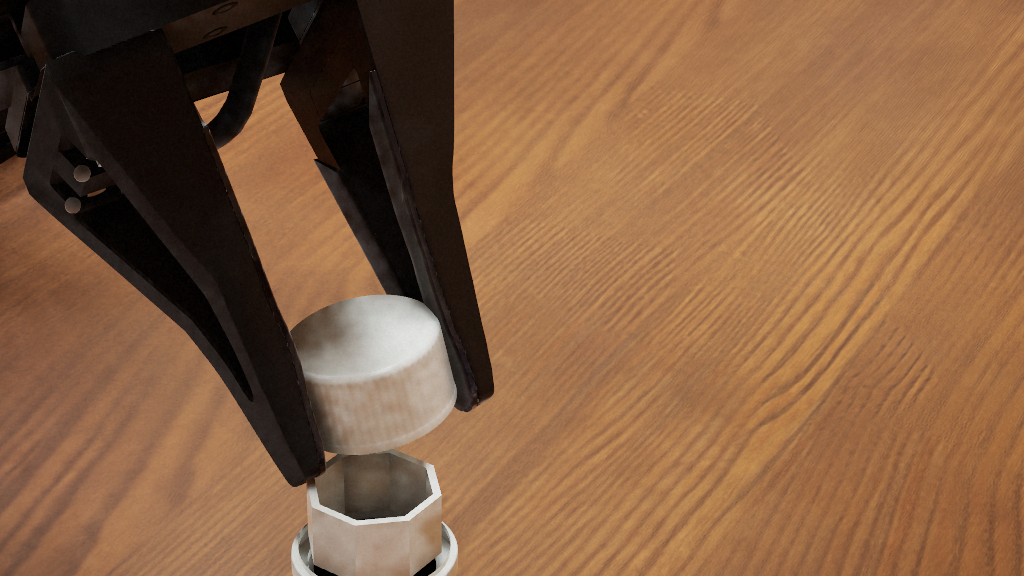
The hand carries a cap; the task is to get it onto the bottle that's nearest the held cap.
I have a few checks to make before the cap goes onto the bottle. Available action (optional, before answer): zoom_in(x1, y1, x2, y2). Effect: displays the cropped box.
zoom_in(230, 260, 510, 540)
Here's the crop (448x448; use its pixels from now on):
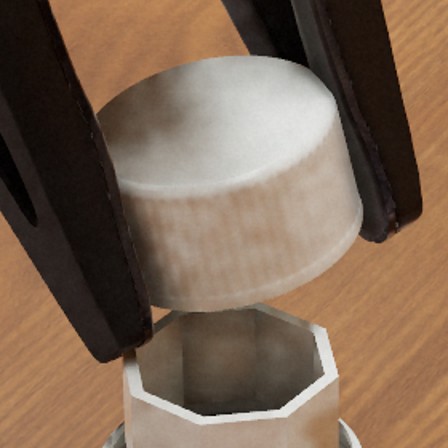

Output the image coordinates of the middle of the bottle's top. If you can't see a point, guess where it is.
(229, 361)

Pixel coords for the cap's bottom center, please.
(233, 236)

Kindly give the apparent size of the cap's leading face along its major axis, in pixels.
265

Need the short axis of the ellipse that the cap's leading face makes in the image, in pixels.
139

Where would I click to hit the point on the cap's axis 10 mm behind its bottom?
(216, 162)

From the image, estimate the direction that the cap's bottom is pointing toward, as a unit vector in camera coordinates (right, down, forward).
[0.17, 0.85, 0.50]

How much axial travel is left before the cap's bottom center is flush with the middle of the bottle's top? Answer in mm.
6.2 mm

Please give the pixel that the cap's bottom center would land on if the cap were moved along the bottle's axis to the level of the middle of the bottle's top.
(234, 282)

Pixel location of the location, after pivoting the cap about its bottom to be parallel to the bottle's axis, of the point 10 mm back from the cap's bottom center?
(232, 160)

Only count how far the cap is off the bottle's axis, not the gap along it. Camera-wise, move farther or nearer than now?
Nearer

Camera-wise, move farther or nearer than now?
Nearer

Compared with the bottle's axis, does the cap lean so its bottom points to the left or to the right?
Right

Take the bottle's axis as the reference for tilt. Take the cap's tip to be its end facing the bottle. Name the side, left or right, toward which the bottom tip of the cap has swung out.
right

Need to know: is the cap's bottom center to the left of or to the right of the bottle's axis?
Right

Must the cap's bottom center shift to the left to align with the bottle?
Yes
